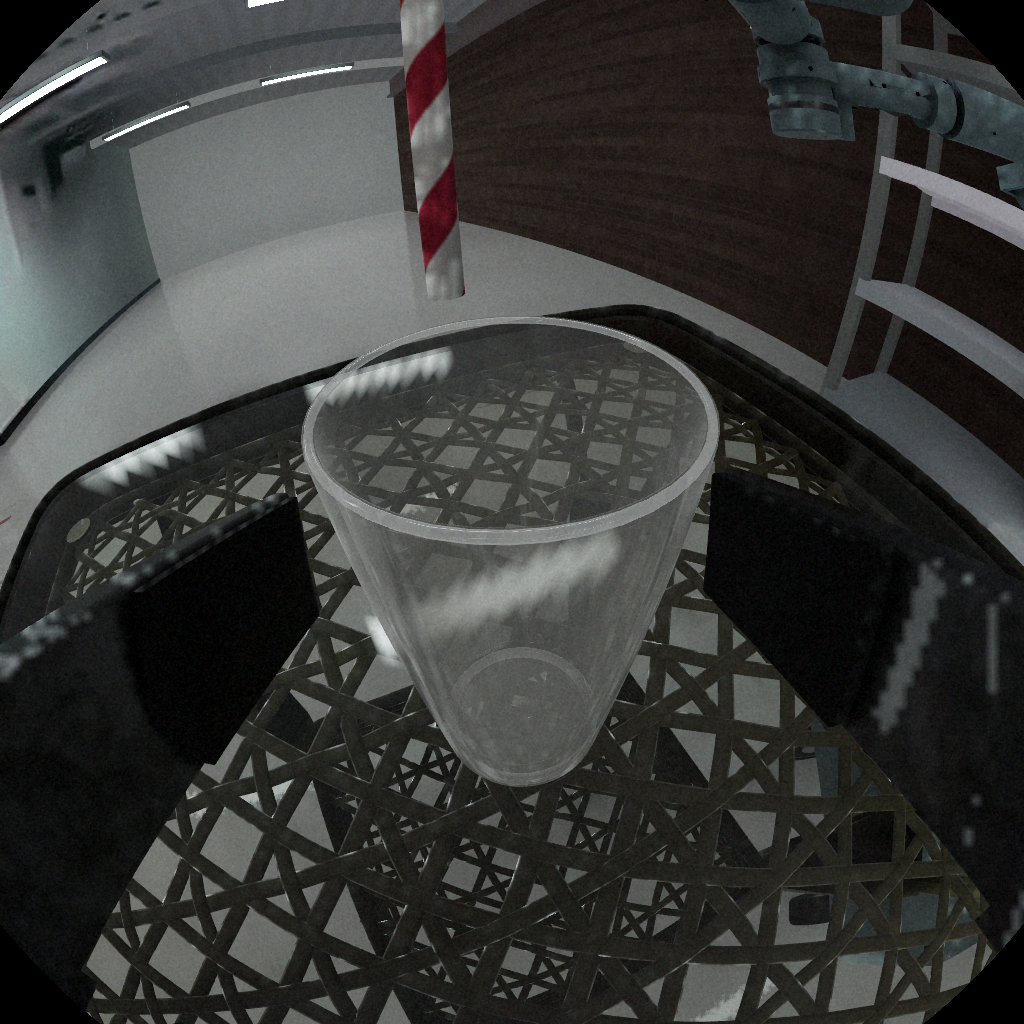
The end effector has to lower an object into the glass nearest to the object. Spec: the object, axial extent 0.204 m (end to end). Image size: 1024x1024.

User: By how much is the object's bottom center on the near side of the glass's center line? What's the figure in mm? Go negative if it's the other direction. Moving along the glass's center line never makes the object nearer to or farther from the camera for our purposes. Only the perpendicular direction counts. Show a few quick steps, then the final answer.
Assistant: Bottom at [446, 295], glass at [508, 383]
Gap along the axis ≈ 6.5 mm
Pushed straight in, it lands at [449, 328]
Its miss has a component of 58.7 px to the far side
Scale that way ≈ 2.44 px/mm
Offset = 58.7 / 2.44 = 24.1 mm
So: -24.1

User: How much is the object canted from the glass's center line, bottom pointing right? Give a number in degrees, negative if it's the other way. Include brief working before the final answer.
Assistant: Bottom at [446, 295]
50 mm back along its center line: [422, 20]
If it were straight, that would be at [425, 20]
The difference has a component of 2.8 px left
At about 6.62 px/mm, that's 2.8 / 6.62 = 0.4 mm
Its top leans asin(0.4 / 50) = 0° that way
So: 0
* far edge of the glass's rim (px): [495, 318]
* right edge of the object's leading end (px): [465, 293]
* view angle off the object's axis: 74°
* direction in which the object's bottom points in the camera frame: [0.04, 0.71, 0.70]
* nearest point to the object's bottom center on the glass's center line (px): [506, 340]
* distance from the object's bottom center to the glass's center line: 25.5 mm
